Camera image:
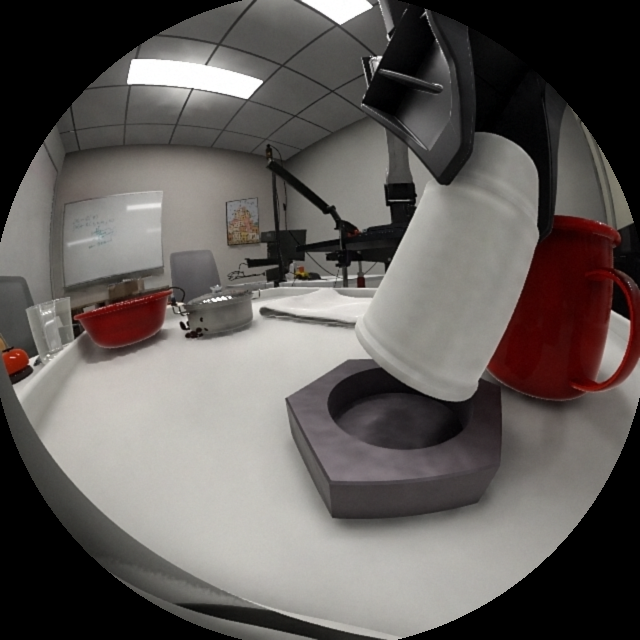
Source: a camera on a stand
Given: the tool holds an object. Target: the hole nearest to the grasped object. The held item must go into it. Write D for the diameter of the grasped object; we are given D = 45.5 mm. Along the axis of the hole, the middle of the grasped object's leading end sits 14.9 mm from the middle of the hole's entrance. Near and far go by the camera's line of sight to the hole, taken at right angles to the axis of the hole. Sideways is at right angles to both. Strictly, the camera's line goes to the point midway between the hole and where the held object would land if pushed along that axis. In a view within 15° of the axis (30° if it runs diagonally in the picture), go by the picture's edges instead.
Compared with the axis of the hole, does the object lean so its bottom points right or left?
Left

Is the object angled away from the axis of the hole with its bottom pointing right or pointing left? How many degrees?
25.5° left

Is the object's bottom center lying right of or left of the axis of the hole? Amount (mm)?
4 mm right

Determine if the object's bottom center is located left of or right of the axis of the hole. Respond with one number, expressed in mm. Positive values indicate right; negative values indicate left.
4

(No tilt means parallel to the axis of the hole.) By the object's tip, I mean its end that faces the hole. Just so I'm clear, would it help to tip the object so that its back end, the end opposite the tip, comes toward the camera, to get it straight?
No

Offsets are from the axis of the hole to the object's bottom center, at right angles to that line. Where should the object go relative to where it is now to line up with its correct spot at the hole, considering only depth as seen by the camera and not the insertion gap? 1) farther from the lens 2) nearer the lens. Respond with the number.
2

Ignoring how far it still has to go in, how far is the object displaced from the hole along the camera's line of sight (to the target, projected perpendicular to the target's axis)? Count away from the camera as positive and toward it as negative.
+3 mm
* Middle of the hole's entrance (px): (401, 397)
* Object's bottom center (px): (417, 353)
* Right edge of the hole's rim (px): (472, 399)
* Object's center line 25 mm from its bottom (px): (453, 284)
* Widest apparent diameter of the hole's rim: 146 px
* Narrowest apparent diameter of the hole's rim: 83 px
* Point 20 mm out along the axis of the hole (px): (405, 341)
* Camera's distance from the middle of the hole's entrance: 8.0 cm
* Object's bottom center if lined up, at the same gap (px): (404, 357)
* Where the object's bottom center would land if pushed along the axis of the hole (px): (414, 392)
